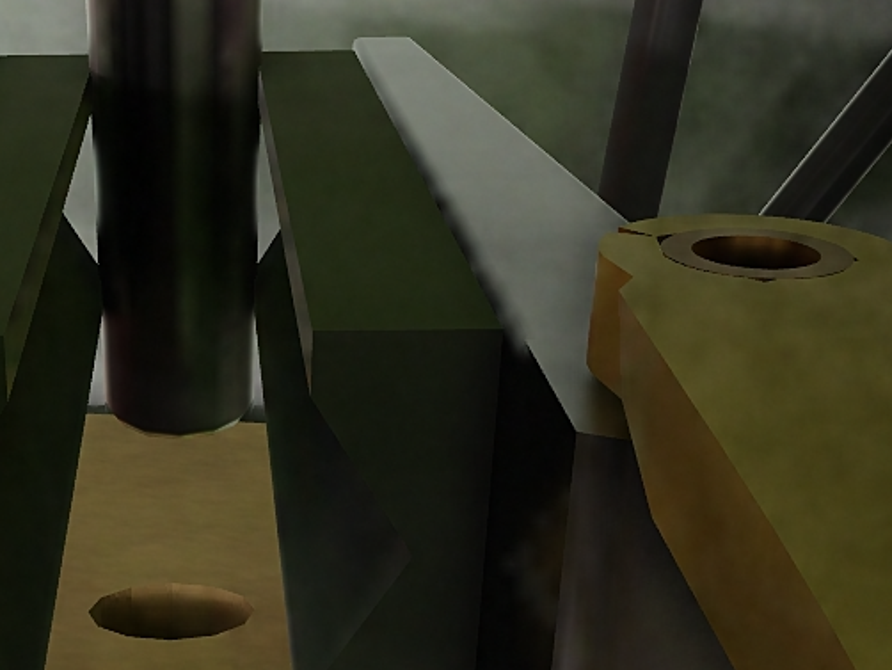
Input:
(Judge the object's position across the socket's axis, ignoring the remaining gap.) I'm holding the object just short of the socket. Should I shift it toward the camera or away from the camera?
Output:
I should shift it toward the camera.

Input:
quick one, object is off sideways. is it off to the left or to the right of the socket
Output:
to the right

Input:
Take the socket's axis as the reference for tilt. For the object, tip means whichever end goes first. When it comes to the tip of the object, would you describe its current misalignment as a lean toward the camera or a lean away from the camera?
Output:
Away

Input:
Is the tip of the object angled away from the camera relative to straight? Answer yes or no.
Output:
yes
